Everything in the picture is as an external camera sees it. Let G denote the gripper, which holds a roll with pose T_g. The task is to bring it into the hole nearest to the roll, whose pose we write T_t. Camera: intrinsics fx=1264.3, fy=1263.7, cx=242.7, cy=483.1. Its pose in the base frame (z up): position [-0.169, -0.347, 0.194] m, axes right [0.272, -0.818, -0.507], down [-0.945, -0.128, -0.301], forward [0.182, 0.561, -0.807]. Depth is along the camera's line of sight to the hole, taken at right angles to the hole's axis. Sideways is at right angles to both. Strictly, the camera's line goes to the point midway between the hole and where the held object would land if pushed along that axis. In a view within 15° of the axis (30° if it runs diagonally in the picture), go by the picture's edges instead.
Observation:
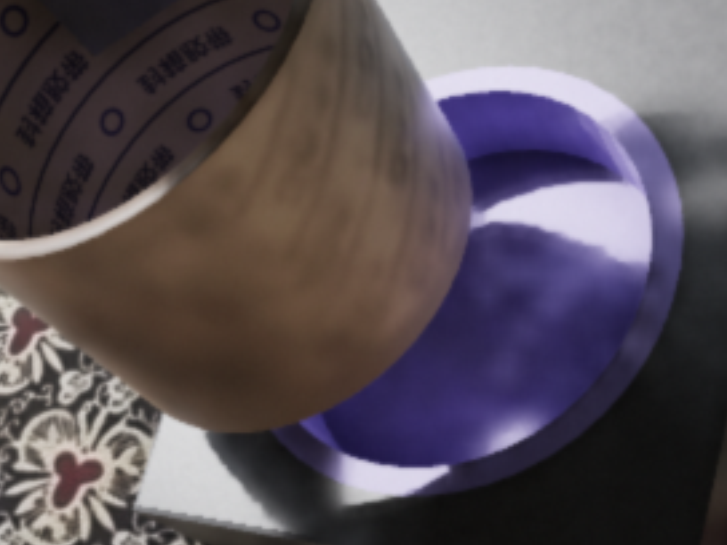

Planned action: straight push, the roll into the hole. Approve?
No. Tilt the roll's tail end 3° to the left and 4° nearer to the camera, pivoting on its leading end. Move the roll 18.7 mm to the right and 19.6 mm nearer to the camera. Then guide it straight in.
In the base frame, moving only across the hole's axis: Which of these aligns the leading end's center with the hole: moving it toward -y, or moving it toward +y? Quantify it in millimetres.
26.8 mm -y
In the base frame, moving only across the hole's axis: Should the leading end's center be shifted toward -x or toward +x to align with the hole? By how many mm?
3.4 mm +x
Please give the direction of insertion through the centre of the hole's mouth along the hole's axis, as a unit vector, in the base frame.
[0.00, 0.00, -1.00]
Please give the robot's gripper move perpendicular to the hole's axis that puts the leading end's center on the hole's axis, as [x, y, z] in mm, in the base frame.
[3.4, -26.8, 0.0]
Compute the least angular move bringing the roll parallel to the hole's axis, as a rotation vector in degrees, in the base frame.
[1, -5, 0]
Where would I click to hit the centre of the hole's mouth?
[440, 273]
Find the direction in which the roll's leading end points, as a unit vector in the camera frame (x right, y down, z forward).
[0.50, 0.39, 0.77]
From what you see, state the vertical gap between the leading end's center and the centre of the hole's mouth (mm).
15.3
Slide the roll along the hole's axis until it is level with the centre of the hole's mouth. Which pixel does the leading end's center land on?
[317, 284]
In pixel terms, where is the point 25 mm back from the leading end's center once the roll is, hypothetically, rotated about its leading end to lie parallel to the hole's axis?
[214, 188]
